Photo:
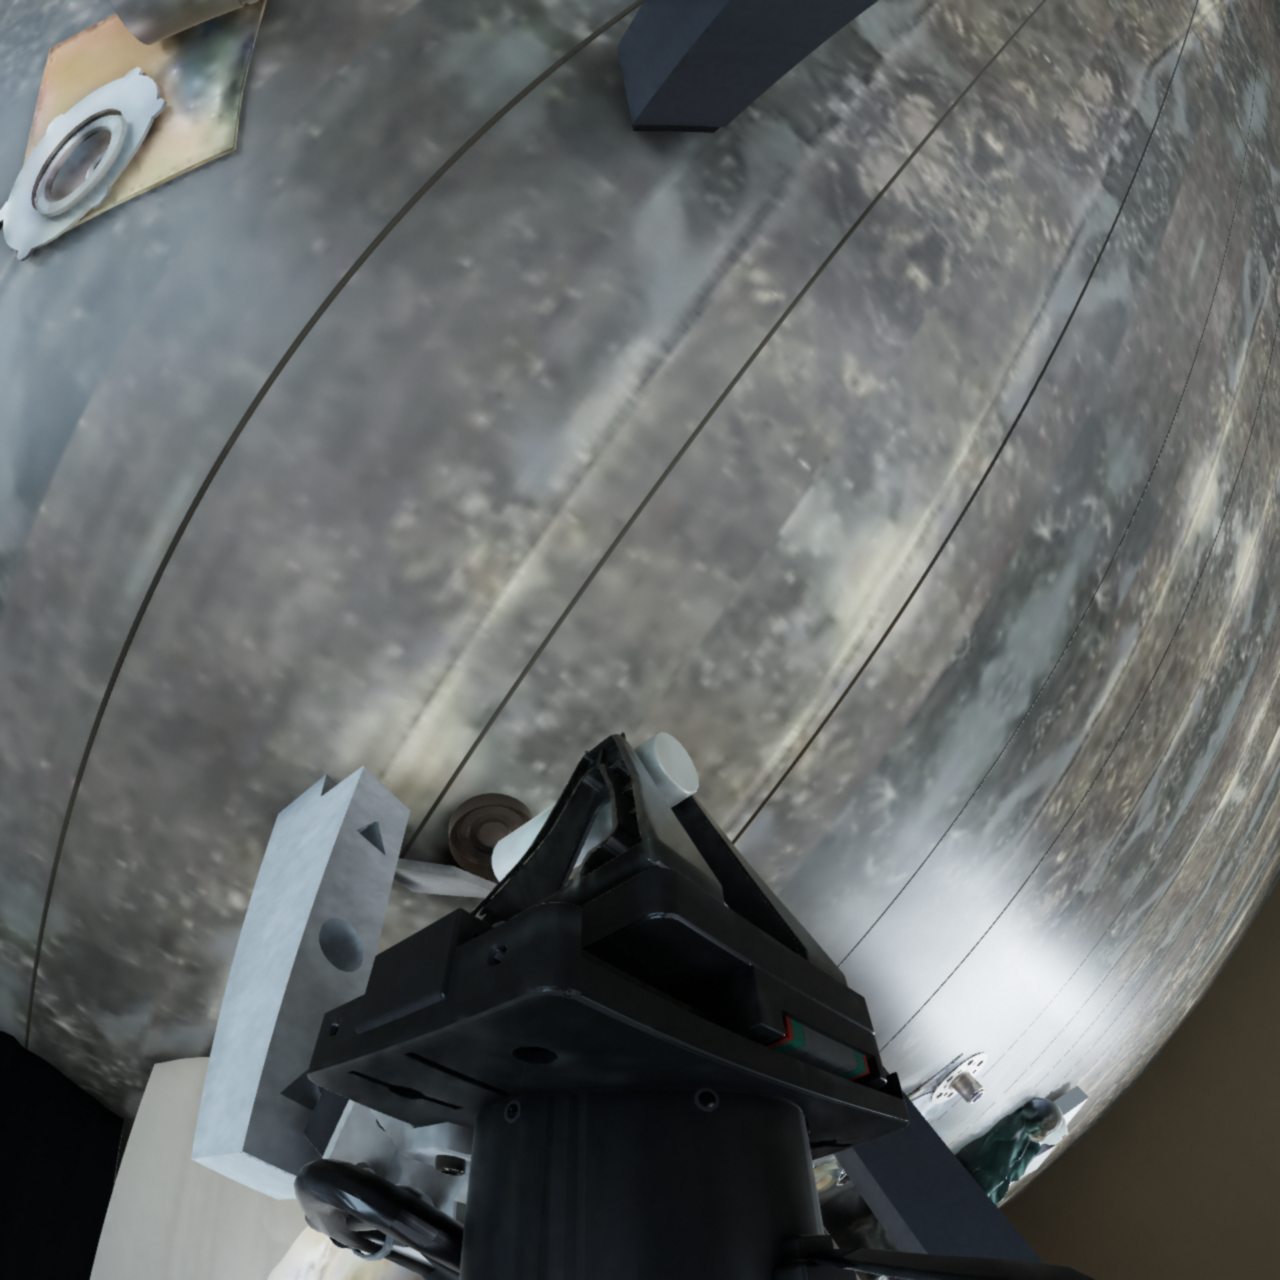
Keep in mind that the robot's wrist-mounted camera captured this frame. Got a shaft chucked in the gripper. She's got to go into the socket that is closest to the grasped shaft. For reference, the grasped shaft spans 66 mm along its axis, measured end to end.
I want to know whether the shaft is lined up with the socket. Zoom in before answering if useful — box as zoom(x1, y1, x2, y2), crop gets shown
zoom(140, 590, 720, 1170)
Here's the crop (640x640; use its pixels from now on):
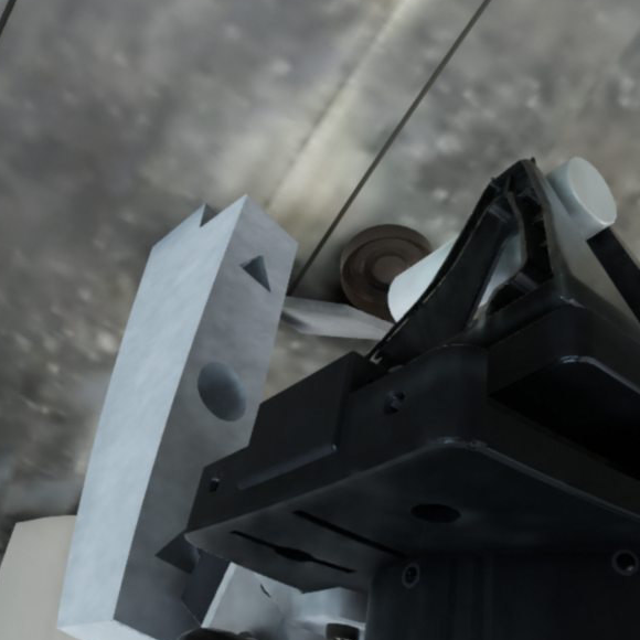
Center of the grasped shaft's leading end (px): (413, 305)
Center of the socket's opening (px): (222, 391)
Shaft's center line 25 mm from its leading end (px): (475, 268)
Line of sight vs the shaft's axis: 49.9 degrees
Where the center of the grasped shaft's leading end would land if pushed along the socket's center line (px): (236, 401)
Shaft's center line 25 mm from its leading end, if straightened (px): (483, 264)
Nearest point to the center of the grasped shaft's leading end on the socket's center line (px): (399, 292)
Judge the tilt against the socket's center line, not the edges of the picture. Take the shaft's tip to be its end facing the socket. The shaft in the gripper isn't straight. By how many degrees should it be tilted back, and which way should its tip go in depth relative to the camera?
12.4°, tip toward the camera
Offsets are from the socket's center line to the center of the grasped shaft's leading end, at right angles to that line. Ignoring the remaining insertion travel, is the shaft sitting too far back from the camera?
Yes.
